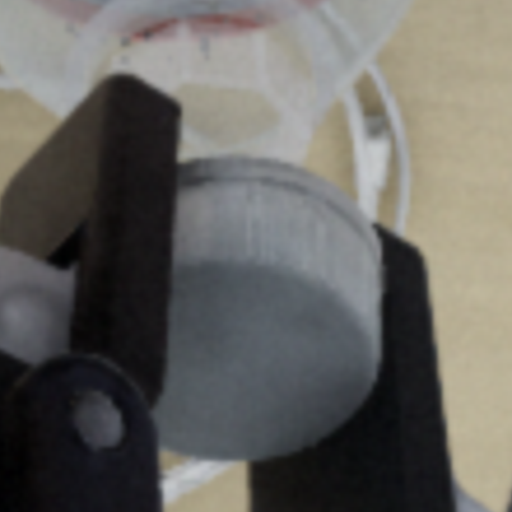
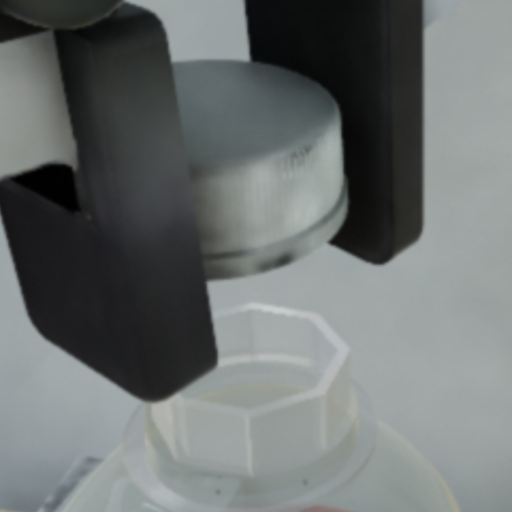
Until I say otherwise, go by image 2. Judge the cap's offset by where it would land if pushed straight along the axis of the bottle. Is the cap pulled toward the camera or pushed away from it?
pushed

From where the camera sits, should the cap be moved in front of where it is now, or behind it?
in front

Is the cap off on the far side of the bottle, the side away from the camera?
Yes

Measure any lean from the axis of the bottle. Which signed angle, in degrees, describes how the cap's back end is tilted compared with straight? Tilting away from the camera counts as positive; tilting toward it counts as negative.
-5°

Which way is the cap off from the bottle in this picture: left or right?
left

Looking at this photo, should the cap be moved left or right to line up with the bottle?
It should be moved right.

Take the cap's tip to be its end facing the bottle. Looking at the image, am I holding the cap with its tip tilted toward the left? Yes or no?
No

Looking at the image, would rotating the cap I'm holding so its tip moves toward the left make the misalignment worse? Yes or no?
No

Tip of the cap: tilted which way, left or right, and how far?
2° to the right
